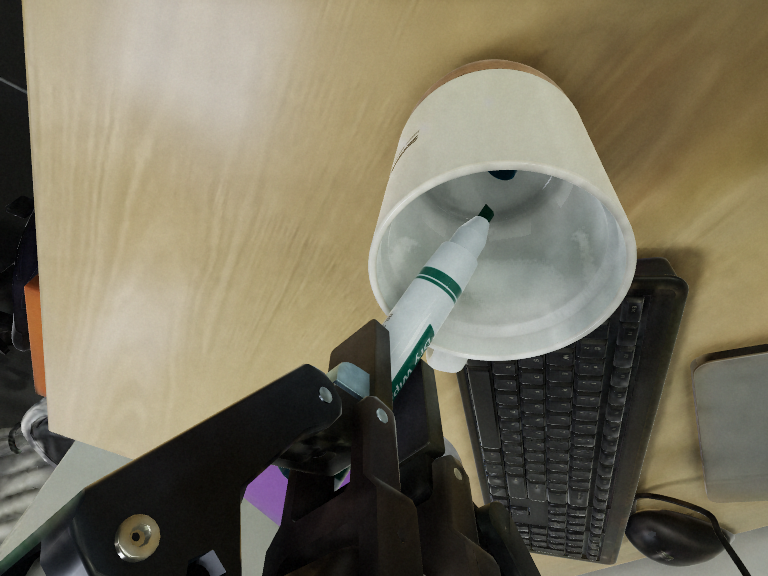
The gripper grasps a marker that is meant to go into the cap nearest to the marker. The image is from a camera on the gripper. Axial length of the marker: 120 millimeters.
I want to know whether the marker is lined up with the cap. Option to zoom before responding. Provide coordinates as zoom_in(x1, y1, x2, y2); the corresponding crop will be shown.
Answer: zoom_in(440, 120, 570, 250)
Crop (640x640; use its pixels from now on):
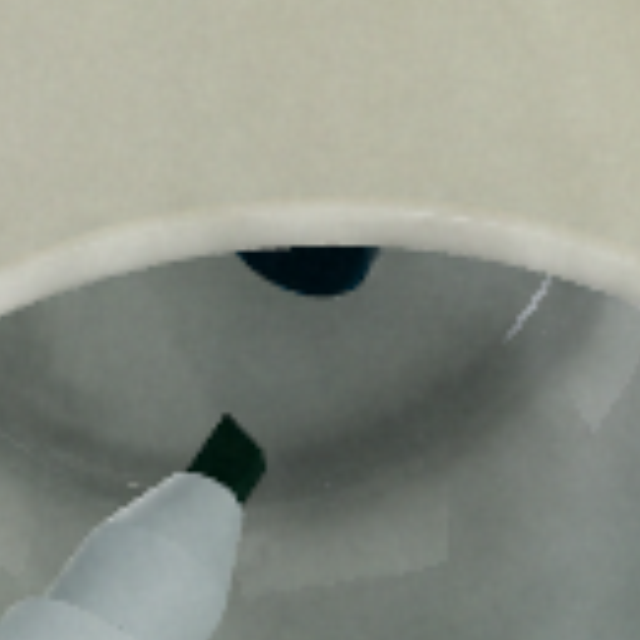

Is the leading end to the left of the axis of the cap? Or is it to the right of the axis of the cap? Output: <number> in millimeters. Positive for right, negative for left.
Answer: 5.0

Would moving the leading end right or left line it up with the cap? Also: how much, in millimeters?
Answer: left, 5.0 mm

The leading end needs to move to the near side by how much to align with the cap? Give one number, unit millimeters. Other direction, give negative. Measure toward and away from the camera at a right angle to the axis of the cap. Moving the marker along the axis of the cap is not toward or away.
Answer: -4.8

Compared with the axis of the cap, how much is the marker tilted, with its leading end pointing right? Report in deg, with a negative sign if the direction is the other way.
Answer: 1

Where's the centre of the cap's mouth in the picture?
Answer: [294, 237]

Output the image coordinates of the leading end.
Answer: [243, 426]

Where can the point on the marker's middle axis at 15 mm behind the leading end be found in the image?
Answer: [148, 567]

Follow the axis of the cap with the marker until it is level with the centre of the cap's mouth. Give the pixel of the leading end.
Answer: [366, 236]
